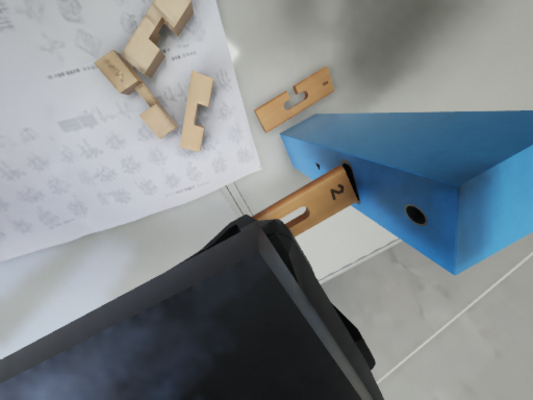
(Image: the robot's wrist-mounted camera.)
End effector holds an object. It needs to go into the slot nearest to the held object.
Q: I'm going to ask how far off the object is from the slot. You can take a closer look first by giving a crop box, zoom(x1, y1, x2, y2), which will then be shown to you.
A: zoom(270, 120, 400, 250)
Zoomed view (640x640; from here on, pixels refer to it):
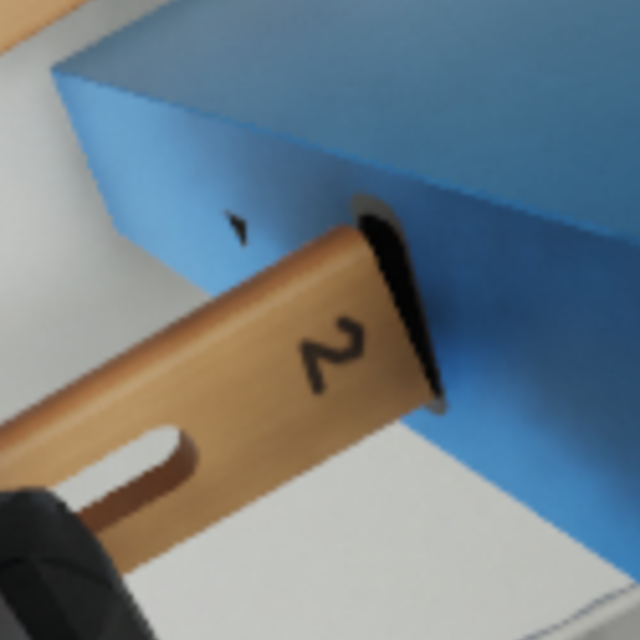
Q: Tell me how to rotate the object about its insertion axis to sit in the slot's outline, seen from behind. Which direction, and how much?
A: Clockwise, 8 degrees
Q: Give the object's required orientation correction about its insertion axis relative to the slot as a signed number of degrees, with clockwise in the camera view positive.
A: 8°
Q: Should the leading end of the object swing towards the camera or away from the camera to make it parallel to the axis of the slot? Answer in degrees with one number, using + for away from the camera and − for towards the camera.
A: 5
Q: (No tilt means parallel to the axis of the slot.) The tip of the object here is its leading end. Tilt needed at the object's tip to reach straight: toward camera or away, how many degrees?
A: Away, 5°
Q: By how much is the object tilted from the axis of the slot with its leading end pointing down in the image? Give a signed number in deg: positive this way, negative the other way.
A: -1
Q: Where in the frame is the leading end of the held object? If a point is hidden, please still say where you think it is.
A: (385, 314)
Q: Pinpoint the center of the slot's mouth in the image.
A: (400, 308)
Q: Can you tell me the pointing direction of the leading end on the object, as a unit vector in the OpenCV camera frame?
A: [0.86, -0.51, -0.07]
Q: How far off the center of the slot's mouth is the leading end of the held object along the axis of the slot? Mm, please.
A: 2.2 mm
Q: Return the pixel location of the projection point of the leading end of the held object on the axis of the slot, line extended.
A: (385, 316)
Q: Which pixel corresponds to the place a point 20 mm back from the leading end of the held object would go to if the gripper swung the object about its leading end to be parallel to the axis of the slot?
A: (254, 386)
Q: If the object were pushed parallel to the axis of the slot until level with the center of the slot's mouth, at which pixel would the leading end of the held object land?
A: (399, 306)
